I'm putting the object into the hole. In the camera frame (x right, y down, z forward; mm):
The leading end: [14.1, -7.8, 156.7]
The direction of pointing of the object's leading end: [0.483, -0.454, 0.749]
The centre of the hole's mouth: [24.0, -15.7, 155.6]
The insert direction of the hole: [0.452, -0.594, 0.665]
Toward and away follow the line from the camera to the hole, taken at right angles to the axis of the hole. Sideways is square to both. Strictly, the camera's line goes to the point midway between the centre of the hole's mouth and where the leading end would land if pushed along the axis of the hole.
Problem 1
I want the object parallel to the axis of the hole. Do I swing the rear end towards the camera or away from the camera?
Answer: away
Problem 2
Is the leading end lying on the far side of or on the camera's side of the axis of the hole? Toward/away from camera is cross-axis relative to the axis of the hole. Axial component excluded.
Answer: far side
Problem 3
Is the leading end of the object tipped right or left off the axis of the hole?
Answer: right
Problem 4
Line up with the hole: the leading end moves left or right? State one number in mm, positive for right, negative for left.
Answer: 3.9
